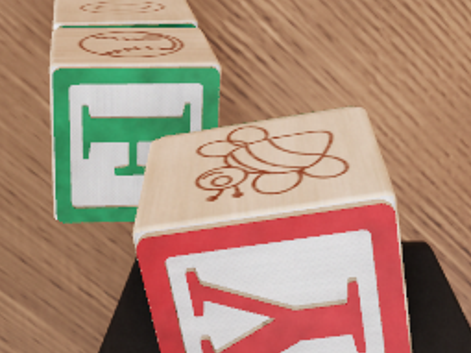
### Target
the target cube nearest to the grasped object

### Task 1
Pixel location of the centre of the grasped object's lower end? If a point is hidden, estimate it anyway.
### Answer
[271, 213]
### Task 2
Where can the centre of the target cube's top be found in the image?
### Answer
[136, 147]
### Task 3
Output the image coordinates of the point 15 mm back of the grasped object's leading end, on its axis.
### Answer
[275, 266]
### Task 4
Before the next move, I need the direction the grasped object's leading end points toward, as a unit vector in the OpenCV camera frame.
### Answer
[0.07, -0.44, 0.89]
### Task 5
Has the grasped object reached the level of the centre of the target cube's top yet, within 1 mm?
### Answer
no
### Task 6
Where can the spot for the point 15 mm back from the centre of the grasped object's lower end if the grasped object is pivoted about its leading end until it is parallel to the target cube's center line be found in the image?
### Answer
[294, 260]
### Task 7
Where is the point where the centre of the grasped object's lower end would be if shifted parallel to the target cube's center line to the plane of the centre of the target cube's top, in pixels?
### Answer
[232, 133]
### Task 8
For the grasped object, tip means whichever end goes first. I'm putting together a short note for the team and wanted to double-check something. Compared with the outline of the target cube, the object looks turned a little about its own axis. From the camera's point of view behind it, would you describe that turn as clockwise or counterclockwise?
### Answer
Counterclockwise
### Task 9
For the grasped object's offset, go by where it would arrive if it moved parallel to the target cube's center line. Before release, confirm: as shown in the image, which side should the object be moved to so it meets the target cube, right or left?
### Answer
Left
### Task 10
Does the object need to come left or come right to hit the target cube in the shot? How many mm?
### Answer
Left, 16.9 mm
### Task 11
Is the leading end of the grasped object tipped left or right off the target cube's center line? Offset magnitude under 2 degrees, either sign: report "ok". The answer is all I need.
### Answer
right
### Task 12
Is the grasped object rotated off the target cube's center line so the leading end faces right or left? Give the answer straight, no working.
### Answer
right
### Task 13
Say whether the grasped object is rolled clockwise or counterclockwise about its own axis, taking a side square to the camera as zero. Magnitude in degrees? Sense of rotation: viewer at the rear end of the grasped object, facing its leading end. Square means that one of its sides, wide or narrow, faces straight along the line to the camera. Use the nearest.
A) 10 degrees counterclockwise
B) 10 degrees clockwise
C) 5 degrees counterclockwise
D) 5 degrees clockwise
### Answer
C
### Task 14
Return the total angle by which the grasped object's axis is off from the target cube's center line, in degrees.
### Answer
10
